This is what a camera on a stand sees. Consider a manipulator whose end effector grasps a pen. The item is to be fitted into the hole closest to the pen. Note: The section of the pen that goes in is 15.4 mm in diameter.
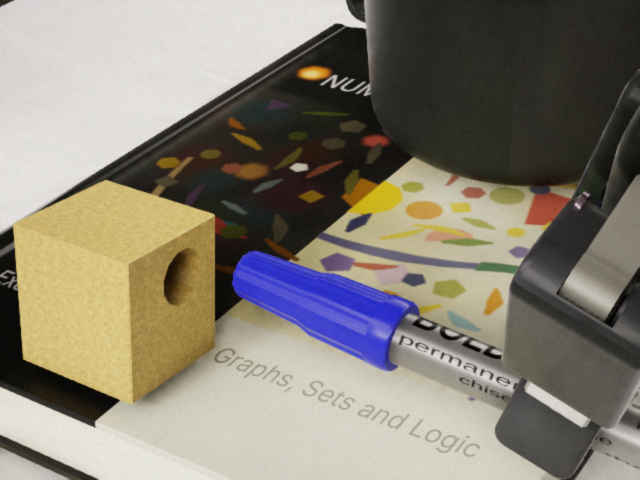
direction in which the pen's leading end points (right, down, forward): [-0.84, -0.34, 0.42]
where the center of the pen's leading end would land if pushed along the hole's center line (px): (200, 256)

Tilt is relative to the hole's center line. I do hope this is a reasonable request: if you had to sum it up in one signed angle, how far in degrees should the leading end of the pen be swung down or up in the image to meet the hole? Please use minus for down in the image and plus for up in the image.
-3.7°

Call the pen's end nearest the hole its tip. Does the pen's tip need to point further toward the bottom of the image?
Yes
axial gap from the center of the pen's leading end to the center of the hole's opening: 15.1 mm
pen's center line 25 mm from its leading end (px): (321, 303)
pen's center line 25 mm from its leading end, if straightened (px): (320, 297)
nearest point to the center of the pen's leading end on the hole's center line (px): (226, 292)
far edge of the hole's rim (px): (198, 282)

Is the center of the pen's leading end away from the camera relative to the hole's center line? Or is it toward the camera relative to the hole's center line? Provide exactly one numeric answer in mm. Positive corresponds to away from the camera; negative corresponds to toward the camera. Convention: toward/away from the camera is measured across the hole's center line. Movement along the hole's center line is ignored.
+5.3
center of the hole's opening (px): (182, 276)

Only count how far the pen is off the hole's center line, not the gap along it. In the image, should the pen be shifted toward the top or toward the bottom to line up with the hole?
Toward the bottom

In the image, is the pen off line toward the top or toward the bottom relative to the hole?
Toward the top
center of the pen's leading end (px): (244, 271)

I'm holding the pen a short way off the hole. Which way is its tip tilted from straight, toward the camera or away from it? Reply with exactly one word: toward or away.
toward

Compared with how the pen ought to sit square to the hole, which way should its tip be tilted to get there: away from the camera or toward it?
Away from the camera
